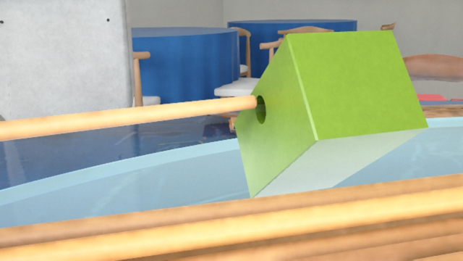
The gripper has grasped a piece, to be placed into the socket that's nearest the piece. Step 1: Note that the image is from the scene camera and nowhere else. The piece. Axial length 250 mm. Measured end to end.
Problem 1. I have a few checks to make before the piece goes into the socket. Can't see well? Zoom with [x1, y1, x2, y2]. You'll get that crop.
[180, 50, 300, 170]
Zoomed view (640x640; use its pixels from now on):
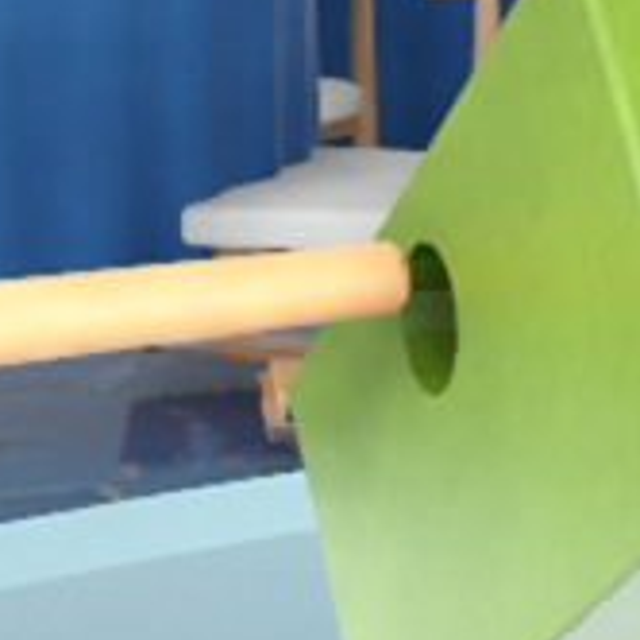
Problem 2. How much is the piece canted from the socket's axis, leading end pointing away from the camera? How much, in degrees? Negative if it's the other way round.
0
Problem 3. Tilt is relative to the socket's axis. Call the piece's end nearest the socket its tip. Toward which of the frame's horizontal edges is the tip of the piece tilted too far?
Toward the top edge
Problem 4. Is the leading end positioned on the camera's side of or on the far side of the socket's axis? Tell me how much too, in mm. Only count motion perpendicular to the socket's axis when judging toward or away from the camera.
0 mm
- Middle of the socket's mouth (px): x=428, y=319
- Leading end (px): x=401, y=276
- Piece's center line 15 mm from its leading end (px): x=201, y=299
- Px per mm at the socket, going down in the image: 13.9
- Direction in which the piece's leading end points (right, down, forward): [0.95, -0.13, 0.29]
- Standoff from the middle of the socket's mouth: 2 mm
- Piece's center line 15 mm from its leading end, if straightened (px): x=200, y=292
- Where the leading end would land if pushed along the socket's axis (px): x=425, y=274
